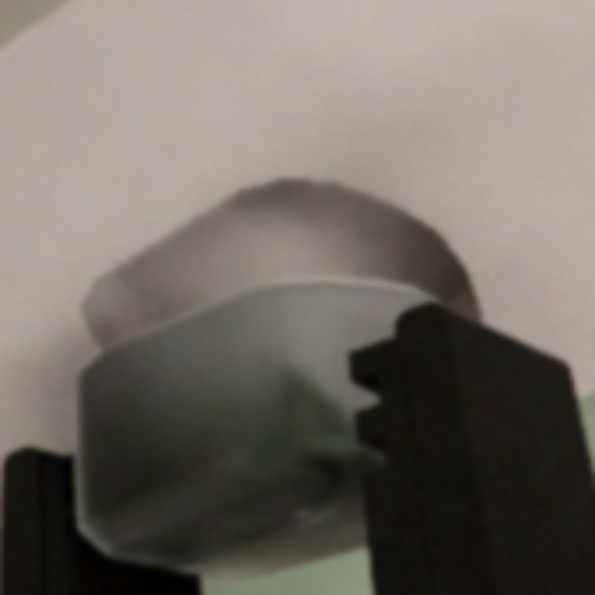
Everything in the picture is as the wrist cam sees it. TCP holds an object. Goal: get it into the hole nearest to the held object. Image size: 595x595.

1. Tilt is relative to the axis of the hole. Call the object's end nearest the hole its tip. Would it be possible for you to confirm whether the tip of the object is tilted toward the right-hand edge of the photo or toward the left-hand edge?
It is tilted toward the left-hand edge.
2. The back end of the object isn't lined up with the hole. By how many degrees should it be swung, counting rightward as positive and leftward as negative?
-11°
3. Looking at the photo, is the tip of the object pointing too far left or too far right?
It's pointing too far left.
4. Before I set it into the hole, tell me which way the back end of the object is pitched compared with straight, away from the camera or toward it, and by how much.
Away from the camera by 28°
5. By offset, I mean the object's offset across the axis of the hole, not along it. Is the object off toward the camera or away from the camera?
toward the camera
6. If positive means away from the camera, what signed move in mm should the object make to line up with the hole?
+3.6 mm
